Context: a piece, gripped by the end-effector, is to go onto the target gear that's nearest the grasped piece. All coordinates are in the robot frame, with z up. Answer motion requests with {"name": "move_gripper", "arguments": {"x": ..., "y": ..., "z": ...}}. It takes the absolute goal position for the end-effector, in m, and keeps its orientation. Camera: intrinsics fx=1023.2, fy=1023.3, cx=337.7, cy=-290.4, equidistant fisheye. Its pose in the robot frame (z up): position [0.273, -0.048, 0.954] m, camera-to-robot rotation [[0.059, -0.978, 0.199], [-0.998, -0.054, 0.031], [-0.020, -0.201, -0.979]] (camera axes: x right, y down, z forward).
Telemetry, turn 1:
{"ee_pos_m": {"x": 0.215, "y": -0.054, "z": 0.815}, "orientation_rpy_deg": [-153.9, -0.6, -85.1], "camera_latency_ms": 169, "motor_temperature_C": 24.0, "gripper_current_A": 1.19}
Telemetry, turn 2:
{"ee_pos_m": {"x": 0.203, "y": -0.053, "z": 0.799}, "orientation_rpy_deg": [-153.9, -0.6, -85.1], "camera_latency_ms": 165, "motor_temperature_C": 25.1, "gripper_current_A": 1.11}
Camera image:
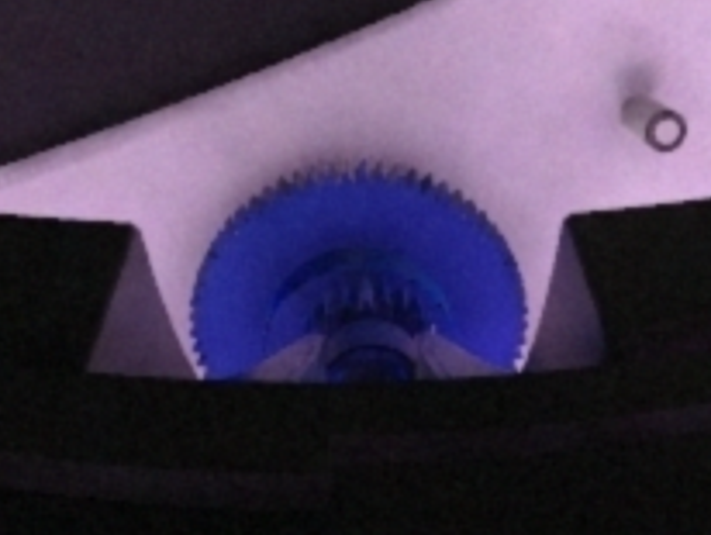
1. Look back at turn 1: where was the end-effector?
{"x": 0.215, "y": -0.054, "z": 0.815}
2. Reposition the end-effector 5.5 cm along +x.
{"name": "move_gripper", "arguments": {"x": 0.258, "y": -0.053, "z": 0.799}}
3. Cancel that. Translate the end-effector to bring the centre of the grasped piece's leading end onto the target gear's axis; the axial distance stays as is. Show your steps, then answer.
Now at {"x": 0.203, "y": -0.053, "z": 0.799}
Move by {"x": -0.004, "y": 0.001, "z": 0.000}
x: 0.203 - 0.004 = 0.199
y: -0.053 + 0.001 = -0.052
z: 0.799 + 0.000 = 0.799
Answer: {"name": "move_gripper", "arguments": {"x": 0.199, "y": -0.052, "z": 0.799}}
